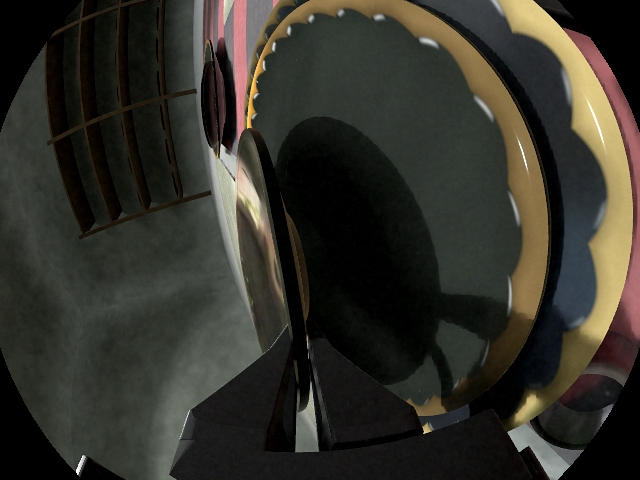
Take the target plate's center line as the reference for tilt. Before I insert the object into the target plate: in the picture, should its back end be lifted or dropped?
Dropped

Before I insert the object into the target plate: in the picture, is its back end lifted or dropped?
Lifted

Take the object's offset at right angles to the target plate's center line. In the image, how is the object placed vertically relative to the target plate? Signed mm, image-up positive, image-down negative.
-25.5 mm

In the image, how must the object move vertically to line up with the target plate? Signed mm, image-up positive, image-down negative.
+25.5 mm

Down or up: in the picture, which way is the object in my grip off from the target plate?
down

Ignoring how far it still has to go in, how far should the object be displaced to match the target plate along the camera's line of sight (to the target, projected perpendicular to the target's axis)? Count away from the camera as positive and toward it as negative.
-27.0 mm

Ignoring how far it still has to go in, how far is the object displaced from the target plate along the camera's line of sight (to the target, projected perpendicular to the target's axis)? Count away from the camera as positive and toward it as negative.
+27.0 mm
